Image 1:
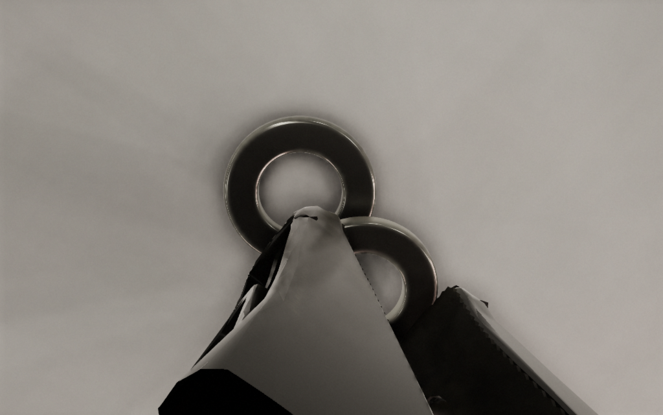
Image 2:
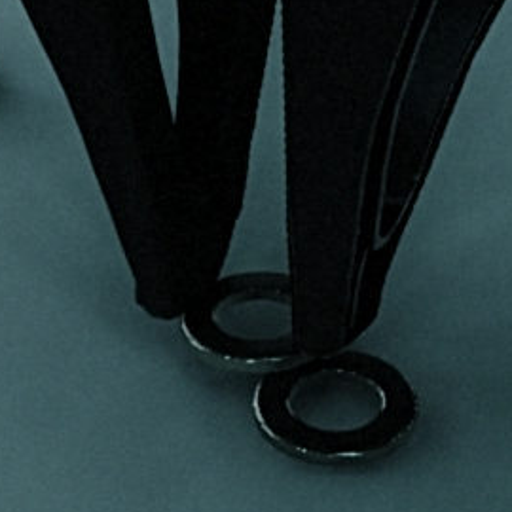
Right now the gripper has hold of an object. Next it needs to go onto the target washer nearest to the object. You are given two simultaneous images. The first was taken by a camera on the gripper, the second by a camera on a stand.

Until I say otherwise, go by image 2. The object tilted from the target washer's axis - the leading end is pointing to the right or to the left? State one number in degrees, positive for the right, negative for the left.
1
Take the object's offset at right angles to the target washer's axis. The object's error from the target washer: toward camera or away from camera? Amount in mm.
Away from camera, 10.2 mm.
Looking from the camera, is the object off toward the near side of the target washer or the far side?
Far side
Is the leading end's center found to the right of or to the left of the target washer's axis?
Left
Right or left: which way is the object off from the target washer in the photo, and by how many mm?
Left, 9.3 mm
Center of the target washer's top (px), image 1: [300, 195]
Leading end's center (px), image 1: [360, 287]
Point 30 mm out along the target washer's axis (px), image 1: [298, 306]
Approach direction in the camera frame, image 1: [-0.05, -0.29, 0.96]
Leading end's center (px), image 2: [259, 325]
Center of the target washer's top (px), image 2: [335, 398]
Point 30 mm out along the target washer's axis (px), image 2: [345, 177]
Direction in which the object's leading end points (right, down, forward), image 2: [0.07, 0.78, 0.63]
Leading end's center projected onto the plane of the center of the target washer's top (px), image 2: [259, 344]
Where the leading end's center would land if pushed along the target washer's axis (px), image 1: [358, 277]
